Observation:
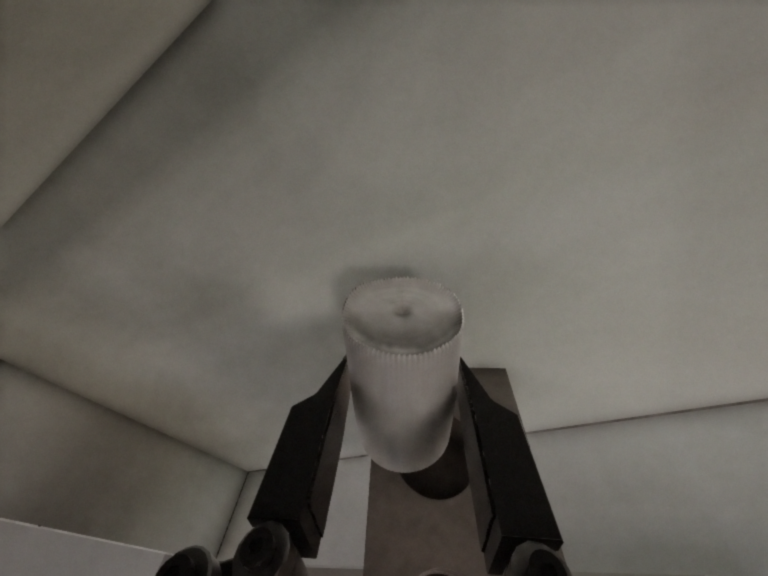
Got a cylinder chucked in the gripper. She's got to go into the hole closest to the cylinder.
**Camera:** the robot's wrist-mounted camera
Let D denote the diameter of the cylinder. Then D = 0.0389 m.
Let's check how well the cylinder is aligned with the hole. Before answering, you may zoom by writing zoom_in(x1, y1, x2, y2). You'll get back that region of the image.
zoom_in(190, 260, 470, 540)
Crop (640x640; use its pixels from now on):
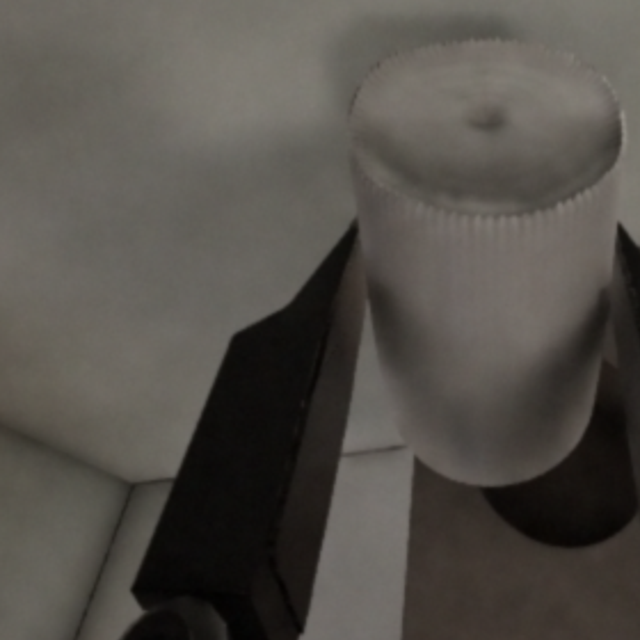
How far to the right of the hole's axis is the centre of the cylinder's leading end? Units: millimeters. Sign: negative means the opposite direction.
-14.4
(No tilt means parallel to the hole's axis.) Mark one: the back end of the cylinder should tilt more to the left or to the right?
right
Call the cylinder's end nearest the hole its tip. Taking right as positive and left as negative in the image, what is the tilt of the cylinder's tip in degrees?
2°
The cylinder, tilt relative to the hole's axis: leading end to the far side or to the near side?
near side
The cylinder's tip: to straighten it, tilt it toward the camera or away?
Away, by 6°.
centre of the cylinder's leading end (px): (488, 378)
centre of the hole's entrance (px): (558, 432)
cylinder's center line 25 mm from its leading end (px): (486, 292)
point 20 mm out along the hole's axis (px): (566, 392)
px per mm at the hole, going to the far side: 5.1
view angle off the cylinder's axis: 30°
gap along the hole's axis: 25.8 mm
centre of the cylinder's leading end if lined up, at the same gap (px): (568, 378)
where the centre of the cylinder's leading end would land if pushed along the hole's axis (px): (487, 432)
